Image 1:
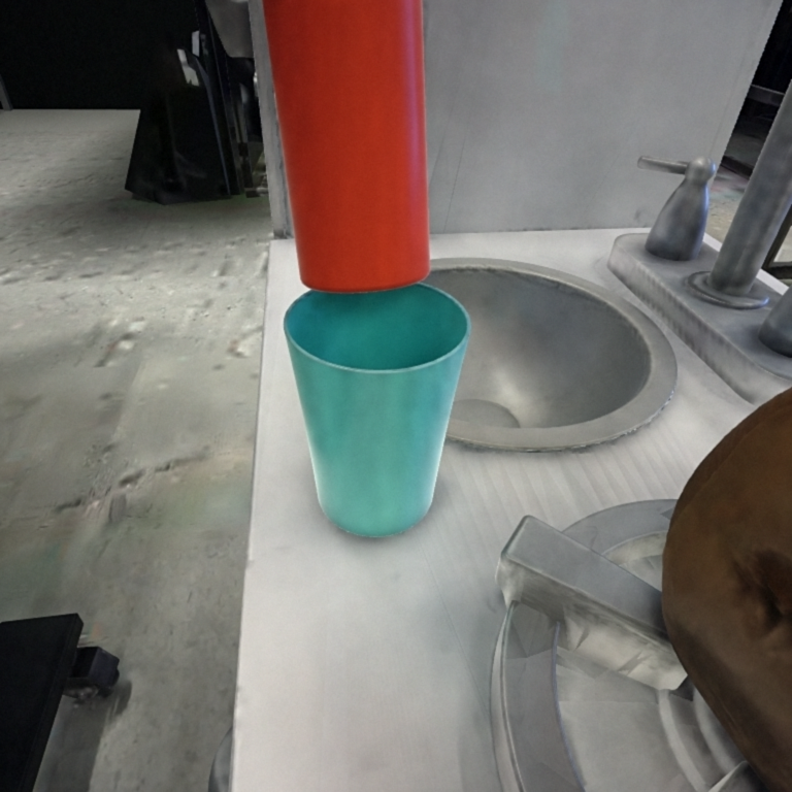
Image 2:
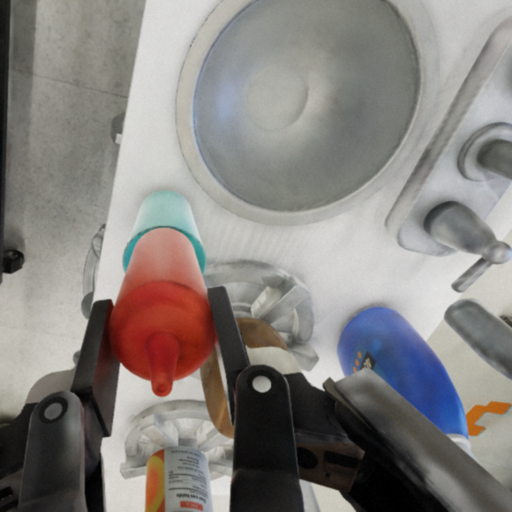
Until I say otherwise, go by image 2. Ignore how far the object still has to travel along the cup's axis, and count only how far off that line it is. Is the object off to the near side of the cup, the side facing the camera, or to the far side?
near
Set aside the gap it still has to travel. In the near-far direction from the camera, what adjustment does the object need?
Move it farther from the camera.
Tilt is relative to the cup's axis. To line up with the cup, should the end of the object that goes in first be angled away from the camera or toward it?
toward
